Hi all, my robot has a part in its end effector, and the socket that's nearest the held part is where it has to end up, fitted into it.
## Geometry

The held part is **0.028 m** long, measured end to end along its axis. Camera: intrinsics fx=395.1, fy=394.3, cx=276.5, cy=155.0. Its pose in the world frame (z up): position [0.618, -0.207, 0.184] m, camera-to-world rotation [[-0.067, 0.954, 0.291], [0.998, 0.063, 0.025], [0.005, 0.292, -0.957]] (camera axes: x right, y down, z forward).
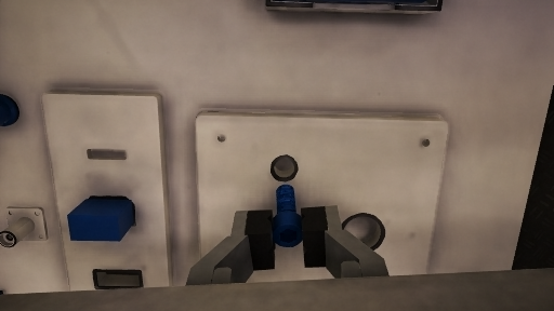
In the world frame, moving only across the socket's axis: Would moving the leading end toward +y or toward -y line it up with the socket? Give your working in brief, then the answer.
Move to the right ≈ 0.3 mm, along [-0.14, 0.99, 0.00]
Move away from the viewer ≈ -9.8 mm, along [0.99, 0.14, 0.00]
y: 0.3 × 0.99 + -9.8 × 0.14 = -1.1 mm
So: -y

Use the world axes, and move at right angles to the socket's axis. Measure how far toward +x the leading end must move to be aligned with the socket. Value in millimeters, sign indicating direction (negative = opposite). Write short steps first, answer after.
Move to the right ≈ 0.3 mm, along [-0.14, 0.99, 0.00]
Move away from the viewer ≈ -9.8 mm, along [0.99, 0.14, 0.00]
x: 0.3 × -0.14 + -9.8 × 0.99 = -9.7 mm
So: -9.7

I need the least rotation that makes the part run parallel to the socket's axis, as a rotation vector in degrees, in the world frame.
[2, -16, 0]

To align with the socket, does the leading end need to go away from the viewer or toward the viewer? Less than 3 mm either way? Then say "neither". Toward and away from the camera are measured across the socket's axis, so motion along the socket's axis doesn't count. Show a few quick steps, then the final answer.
Leading end at [285, 191], socket at [284, 168]
Gap along the axis ≈ 2.8 mm
Pushed straight in, it lands at [285, 188]
Its miss has a component of 20.4 px away from the viewer
Scale that way ≈ 2.07 px/mm
Offset = 20.4 / 2.07 = 9.9 mm
So: Toward

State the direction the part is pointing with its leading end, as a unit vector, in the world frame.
[-0.28, -0.04, -0.96]

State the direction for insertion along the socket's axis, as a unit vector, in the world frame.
[0.00, 0.00, -1.00]

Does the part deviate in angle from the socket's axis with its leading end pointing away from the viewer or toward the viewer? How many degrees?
17 degrees toward

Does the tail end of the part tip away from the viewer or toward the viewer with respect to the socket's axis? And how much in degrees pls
17 degrees away

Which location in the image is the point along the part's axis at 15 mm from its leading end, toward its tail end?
[286, 213]

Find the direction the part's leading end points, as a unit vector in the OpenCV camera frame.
[-0.02, -0.55, 0.83]

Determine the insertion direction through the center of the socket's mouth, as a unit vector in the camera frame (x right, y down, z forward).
[-0.01, -0.29, 0.96]

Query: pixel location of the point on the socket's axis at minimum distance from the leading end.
[284, 170]

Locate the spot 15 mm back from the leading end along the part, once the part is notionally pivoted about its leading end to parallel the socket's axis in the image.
[286, 205]
